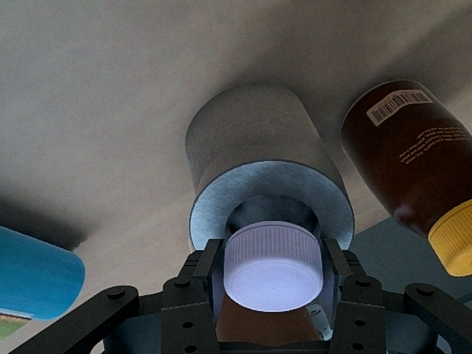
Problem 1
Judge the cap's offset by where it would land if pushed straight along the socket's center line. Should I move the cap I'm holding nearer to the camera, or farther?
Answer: I should move it nearer.

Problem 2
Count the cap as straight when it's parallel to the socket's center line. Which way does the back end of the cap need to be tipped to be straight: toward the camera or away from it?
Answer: The back end needs to be tipped toward the camera.
